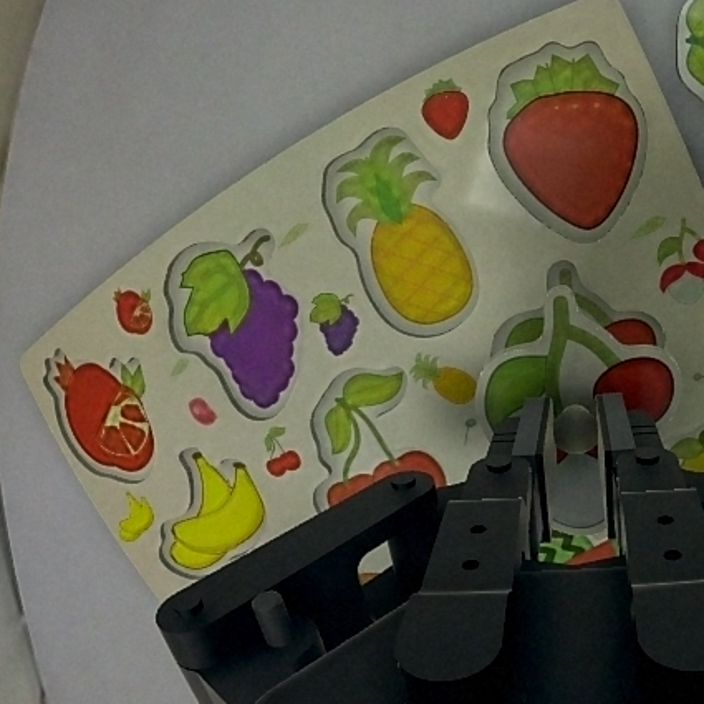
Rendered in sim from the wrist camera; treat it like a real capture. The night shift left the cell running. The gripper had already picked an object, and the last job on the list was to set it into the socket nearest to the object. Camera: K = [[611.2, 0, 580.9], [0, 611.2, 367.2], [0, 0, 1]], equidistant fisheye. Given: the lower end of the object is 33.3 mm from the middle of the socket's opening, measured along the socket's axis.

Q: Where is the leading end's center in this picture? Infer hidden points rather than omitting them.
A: (570, 421)
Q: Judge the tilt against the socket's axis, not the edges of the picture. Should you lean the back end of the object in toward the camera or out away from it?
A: toward
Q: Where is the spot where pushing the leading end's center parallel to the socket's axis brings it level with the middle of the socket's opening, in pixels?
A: (571, 383)
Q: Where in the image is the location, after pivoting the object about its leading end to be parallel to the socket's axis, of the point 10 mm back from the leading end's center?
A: (570, 435)
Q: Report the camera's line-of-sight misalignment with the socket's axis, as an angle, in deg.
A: 18.2 degrees
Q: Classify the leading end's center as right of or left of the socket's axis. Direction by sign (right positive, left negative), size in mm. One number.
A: -0.2
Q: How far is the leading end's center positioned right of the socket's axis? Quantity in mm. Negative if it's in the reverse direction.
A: -0.2
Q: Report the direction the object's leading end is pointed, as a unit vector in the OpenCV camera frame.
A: [-0.02, -0.40, 0.92]
